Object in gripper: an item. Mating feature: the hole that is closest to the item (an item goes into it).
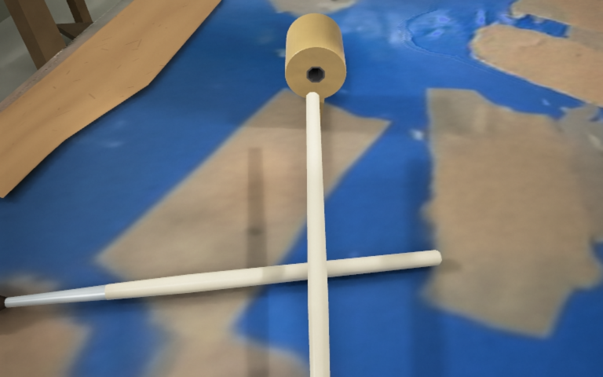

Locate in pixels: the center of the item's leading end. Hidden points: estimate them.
[312, 95]
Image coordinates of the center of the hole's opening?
[315, 74]
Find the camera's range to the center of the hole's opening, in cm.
23.9 cm
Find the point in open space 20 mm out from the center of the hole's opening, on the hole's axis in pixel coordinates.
[316, 97]
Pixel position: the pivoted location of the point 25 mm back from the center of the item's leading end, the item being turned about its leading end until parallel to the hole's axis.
[313, 128]
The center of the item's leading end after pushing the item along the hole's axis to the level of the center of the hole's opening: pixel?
[311, 74]
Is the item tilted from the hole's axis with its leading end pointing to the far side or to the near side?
Near side
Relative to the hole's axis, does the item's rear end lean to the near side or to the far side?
Far side
